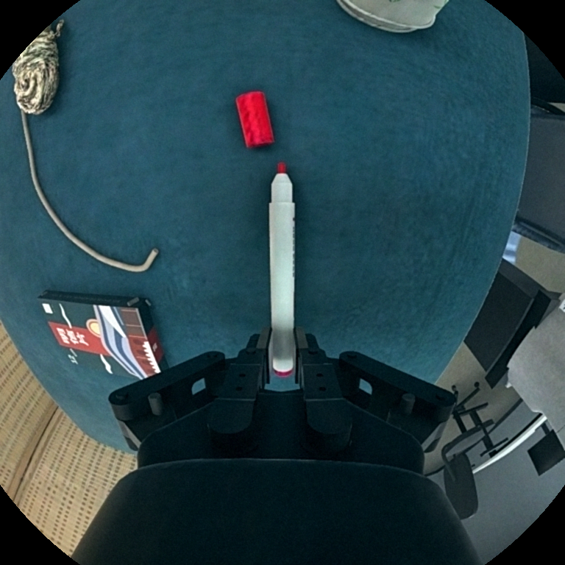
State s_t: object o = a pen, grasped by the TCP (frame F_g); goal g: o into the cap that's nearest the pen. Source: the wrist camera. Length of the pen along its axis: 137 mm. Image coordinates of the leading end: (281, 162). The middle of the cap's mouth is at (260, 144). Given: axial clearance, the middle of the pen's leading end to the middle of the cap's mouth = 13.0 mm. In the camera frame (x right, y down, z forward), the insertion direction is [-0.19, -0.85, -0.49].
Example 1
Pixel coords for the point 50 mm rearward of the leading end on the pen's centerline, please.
(282, 247)
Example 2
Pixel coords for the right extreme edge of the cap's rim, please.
(272, 142)
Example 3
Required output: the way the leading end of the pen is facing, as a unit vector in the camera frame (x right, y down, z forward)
[-0.01, -0.97, -0.26]
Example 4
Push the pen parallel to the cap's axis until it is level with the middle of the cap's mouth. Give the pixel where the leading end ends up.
(277, 141)
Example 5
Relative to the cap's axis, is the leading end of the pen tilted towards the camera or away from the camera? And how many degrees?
Away, 14.8 degrees
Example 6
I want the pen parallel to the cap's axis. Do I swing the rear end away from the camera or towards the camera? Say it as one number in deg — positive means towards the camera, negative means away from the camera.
-14.8
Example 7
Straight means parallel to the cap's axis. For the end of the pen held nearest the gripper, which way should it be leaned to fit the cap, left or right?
right
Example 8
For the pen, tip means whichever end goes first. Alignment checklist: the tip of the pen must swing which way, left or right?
left
